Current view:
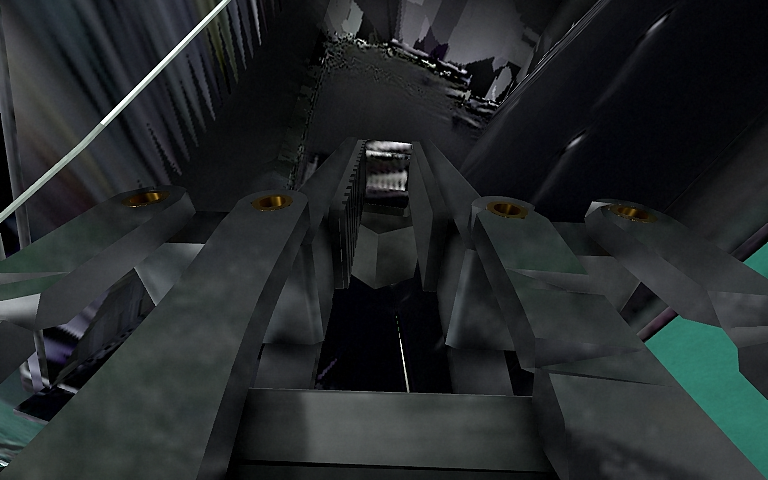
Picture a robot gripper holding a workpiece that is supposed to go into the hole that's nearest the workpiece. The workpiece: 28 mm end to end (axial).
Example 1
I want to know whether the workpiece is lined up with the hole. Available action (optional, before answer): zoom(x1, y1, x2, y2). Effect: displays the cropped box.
zoom(300, 100, 430, 230)
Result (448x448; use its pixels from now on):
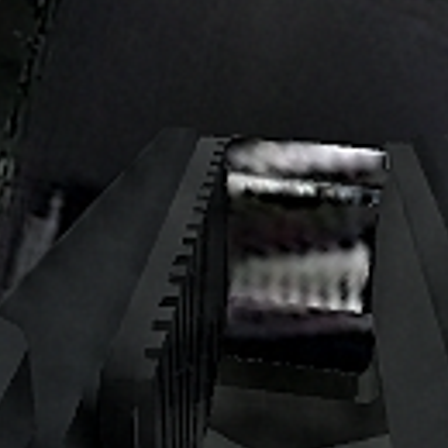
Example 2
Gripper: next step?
Swing the workpiece's tail end 6 degrees away from the camera, pivoting on its leading end. Then guide it straight in.
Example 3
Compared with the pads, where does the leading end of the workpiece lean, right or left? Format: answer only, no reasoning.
left
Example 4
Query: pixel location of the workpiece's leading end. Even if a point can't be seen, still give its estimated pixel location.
(293, 343)
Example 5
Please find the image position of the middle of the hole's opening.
(291, 357)
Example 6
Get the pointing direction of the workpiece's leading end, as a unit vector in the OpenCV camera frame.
[-0.08, 0.65, 0.75]
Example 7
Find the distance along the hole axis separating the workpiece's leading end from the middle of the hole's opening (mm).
2 mm
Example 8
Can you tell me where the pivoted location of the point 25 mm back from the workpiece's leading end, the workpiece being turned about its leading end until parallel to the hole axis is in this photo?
(308, 154)
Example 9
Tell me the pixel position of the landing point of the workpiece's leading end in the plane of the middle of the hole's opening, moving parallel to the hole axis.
(292, 359)
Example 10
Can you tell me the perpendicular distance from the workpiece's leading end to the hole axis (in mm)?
0 mm
